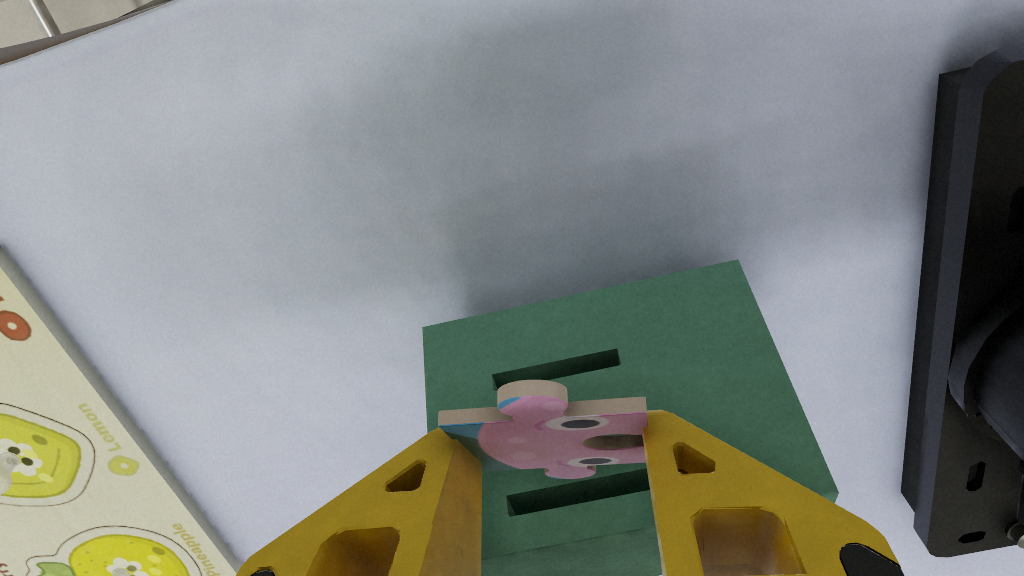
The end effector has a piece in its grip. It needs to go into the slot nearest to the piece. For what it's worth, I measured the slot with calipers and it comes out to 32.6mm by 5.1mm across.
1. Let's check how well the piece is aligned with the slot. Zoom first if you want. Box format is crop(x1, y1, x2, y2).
crop(370, 56, 890, 576)
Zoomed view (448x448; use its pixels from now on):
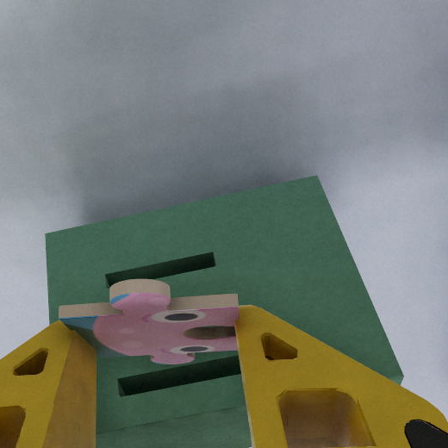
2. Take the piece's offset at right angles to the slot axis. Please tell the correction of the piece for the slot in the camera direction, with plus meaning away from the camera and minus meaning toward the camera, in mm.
+6.5 mm
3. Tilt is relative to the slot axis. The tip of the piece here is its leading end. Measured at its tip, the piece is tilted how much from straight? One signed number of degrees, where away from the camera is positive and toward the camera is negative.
+11°
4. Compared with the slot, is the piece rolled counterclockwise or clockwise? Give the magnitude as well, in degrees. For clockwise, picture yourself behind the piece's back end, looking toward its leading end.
9 degrees clockwise
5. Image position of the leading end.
(174, 359)
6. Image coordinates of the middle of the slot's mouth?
(179, 376)
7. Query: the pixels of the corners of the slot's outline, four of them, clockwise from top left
(117, 378), (239, 354), (244, 373), (119, 397)
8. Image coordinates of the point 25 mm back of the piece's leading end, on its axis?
(158, 330)
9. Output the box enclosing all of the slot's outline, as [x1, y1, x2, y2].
[117, 354, 244, 397]
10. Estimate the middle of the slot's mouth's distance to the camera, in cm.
16.8 cm
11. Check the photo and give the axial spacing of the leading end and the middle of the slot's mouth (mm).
24.6
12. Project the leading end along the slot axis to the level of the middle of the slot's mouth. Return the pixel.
(187, 399)
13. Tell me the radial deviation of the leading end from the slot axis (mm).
6.5
